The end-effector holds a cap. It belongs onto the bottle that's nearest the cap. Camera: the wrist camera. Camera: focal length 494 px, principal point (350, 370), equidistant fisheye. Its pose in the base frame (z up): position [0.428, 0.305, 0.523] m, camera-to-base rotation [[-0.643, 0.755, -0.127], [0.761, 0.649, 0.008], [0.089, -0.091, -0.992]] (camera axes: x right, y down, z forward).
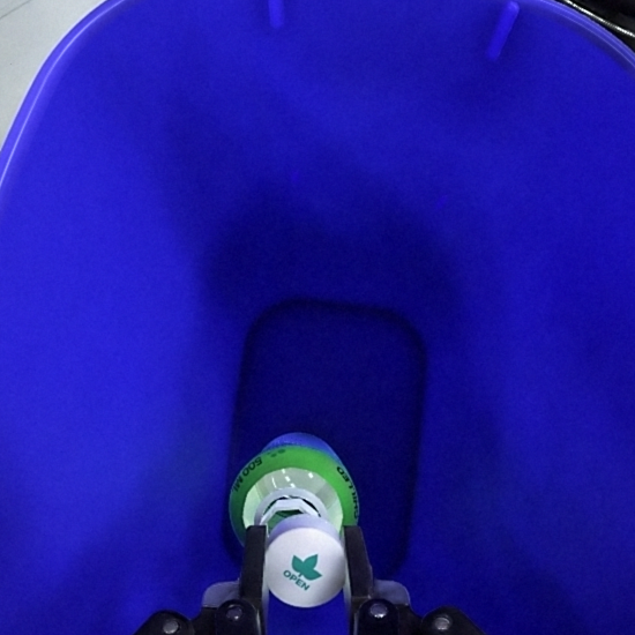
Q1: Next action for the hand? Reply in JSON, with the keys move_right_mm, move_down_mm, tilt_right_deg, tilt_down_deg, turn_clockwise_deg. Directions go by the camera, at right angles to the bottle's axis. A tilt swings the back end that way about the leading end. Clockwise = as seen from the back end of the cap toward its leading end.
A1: {"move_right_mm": -5.6, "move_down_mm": -5.3, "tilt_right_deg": -1, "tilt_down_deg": -1, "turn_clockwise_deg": 0}
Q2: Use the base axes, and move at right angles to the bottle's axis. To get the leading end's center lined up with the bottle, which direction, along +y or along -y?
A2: -y
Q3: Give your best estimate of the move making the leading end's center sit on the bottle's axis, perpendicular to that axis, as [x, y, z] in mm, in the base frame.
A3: [-0.4, -7.7, 0.0]
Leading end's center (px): (304, 551)
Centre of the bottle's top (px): (290, 535)
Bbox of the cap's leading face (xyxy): [265, 513, 343, 587]
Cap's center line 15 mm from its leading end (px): (305, 563)
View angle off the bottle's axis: 14.0 deg
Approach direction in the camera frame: [-0.09, 0.09, 0.99]
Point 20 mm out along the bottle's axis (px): (288, 548)
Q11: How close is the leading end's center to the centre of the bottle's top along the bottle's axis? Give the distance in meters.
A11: Can't tell exactly from nearly end-on: roughly 0.0000 to 0.0150 m. A side view would help.
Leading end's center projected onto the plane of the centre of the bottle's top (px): (304, 548)
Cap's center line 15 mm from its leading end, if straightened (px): (304, 562)
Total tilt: 1.2 deg
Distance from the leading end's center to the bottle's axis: 0.0077 m
